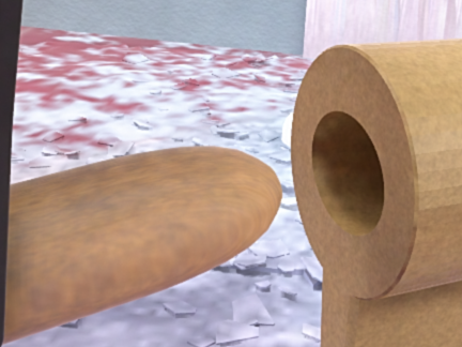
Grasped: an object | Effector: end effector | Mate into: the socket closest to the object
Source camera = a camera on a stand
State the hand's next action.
Swing the object's back end 8.2° up in the image and 3.4° towards the camera, pivoting on its leading end. Move the object 9.8 mm away from the camera. Then guide it straight in.

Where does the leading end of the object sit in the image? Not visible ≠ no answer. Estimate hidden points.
(275, 182)

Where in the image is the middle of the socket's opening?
(345, 172)

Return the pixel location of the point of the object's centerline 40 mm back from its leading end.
(60, 246)

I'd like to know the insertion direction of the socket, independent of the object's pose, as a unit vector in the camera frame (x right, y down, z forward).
[0.84, -0.08, 0.53]

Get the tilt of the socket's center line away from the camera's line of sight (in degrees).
61.7°

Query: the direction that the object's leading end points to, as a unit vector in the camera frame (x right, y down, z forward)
[0.84, -0.23, 0.48]

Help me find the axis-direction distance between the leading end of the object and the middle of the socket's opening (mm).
20.5 mm

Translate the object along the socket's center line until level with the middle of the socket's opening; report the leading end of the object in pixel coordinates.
(368, 169)

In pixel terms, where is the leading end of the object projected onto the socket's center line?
(255, 185)

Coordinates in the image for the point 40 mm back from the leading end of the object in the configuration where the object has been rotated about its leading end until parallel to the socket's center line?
(56, 212)
